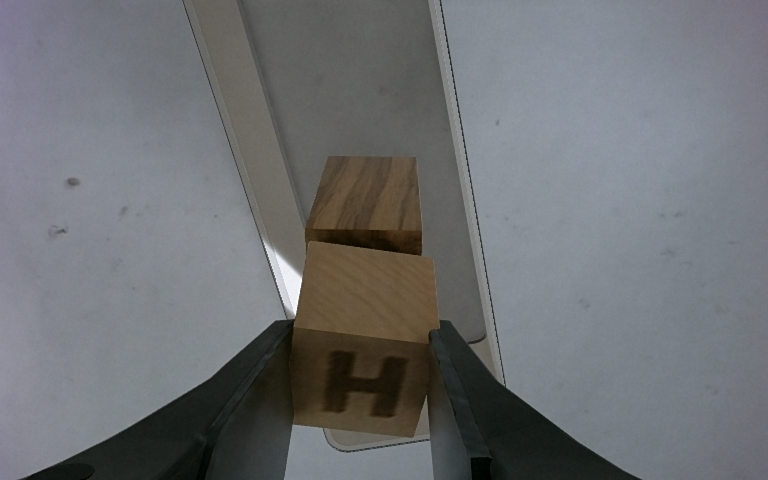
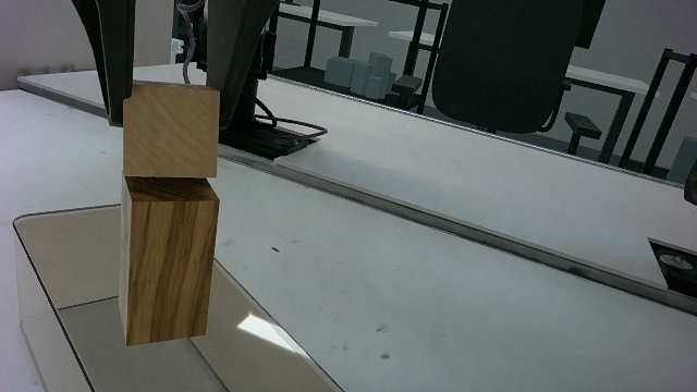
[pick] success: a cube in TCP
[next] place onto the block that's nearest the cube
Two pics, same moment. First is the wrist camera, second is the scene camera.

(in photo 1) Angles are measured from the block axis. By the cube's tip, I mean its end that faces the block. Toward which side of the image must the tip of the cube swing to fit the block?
Right
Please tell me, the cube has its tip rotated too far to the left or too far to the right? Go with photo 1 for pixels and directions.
Too far to the left.
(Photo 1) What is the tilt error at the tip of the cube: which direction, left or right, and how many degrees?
Left, 1.8°
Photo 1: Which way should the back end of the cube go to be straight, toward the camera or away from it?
Toward the camera, by 9.9°.
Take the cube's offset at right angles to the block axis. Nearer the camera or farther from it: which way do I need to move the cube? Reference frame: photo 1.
Nearer the camera.
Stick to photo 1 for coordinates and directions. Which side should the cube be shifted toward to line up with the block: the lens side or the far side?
the lens side
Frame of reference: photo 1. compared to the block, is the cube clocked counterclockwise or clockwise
clockwise
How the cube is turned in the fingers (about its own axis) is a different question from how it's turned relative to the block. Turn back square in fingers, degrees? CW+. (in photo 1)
-9.2°
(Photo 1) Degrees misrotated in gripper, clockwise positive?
+9.2°
